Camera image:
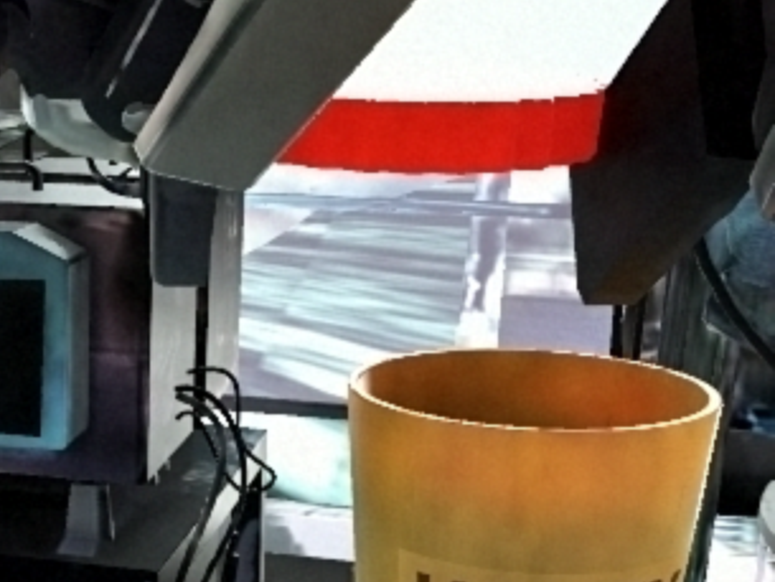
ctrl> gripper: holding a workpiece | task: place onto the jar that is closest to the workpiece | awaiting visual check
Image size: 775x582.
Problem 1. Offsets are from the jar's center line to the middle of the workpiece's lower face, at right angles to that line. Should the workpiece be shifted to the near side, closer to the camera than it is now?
Yes
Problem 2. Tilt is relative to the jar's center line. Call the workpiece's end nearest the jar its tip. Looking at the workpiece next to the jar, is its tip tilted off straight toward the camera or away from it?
Its tip is tilted off away from the camera.
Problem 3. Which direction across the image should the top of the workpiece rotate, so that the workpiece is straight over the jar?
Left
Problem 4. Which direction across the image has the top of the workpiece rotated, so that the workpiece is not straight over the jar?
Right
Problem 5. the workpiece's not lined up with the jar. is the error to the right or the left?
to the left
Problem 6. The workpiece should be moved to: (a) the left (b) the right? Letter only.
b
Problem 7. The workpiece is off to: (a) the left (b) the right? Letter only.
a
